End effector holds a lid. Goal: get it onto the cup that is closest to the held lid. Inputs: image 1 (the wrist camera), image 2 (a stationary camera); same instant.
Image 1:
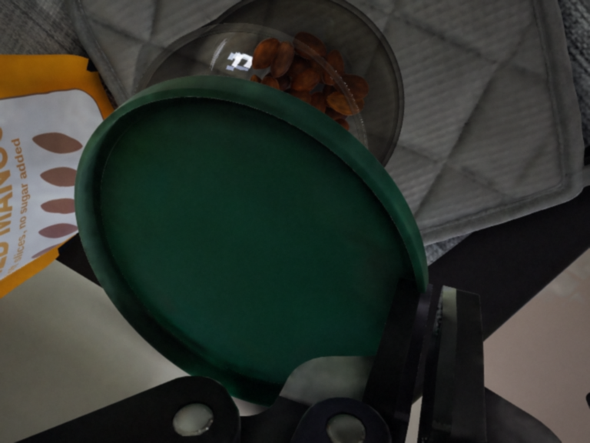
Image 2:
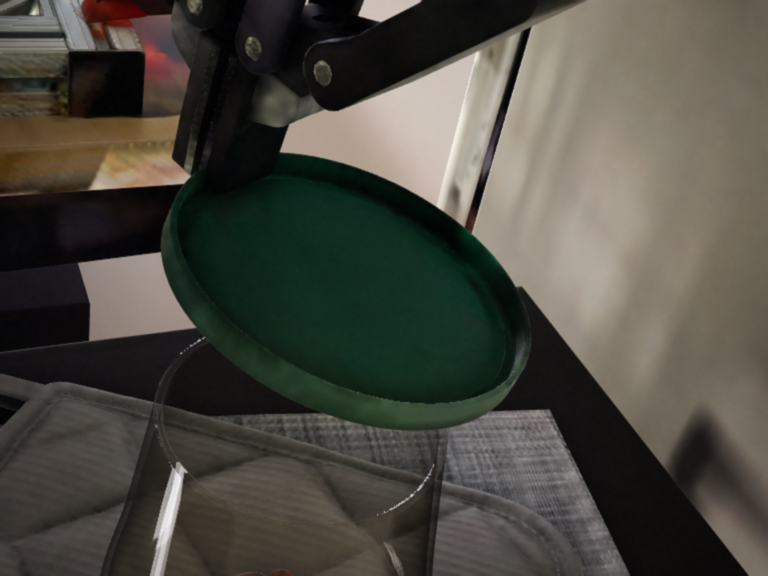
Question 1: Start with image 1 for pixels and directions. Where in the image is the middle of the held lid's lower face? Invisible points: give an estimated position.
(241, 263)
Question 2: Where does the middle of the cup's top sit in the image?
(242, 158)
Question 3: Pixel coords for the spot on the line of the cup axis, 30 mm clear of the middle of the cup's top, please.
(202, 198)
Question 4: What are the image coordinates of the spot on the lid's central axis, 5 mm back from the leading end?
(232, 275)
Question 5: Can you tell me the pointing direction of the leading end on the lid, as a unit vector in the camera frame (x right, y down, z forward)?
[0.35, -0.52, 0.78]
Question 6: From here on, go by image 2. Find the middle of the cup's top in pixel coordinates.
(303, 413)
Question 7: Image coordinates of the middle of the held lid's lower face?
(348, 288)
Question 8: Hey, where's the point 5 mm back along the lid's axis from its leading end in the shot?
(356, 272)
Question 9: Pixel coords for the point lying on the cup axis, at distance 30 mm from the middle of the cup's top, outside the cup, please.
(323, 315)
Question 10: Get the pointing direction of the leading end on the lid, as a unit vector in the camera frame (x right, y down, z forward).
[-0.40, 0.74, 0.54]
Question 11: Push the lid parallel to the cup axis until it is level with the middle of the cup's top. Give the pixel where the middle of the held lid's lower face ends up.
(332, 361)
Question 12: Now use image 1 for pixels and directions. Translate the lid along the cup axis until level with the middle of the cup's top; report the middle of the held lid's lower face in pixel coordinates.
(265, 223)
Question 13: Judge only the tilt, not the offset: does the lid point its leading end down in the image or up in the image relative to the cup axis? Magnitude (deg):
8° up
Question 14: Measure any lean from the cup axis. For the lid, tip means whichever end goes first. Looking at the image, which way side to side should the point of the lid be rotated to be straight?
Left
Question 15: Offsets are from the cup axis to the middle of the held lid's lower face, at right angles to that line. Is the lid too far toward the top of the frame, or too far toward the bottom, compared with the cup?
Too far toward the bottom
